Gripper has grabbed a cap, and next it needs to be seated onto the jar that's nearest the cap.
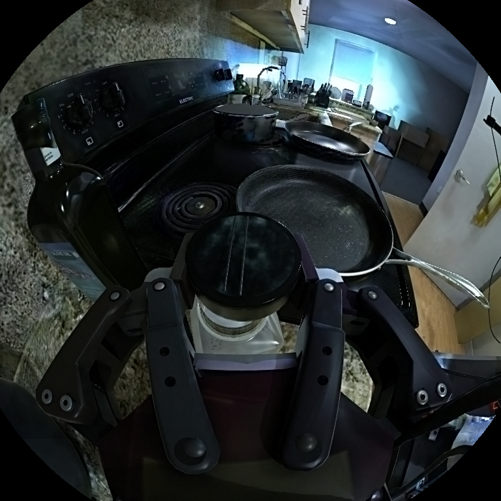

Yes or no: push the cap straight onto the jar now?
No. Tilt the cap's upper end 2 deg further from the camera, pivoting on its lower end. Move the cap 6 mm to the left and 4 mm further from the camera. Then slide it straight on.
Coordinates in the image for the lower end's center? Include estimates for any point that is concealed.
(243,272)
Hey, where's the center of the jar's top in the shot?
(232,296)
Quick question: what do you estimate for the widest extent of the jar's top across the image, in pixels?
70
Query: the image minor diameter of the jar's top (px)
62
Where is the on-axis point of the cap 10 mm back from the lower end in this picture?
(243,262)
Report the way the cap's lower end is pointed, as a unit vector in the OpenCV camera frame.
[-0.05, 0.61, 0.79]
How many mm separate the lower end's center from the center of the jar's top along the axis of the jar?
36 mm
